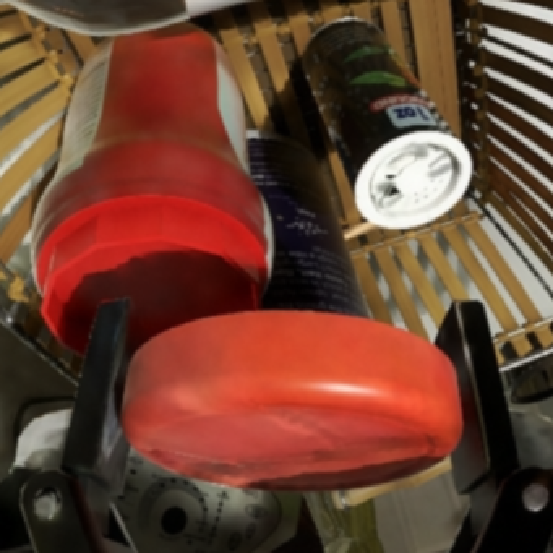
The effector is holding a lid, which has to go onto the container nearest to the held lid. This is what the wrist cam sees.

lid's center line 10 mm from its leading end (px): x=291, y=441

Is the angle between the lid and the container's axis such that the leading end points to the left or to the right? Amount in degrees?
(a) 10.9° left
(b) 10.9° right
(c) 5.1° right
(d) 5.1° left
b
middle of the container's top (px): x=152, y=317
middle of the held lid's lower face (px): x=292, y=394
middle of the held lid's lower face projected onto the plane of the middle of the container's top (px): x=267, y=266
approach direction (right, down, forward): [-0.19, -0.74, 0.65]

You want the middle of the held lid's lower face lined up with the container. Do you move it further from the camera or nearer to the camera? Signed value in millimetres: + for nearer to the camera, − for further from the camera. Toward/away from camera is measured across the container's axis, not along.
-16

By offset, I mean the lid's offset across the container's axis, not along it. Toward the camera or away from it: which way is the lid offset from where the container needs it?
Toward
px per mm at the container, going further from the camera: 2.4
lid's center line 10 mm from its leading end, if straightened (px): x=301, y=439
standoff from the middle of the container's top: 34 mm

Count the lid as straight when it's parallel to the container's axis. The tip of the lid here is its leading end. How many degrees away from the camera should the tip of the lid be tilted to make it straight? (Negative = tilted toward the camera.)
4.9°

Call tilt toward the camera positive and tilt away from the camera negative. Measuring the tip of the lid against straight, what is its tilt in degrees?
+4.9°
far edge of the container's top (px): x=166, y=373
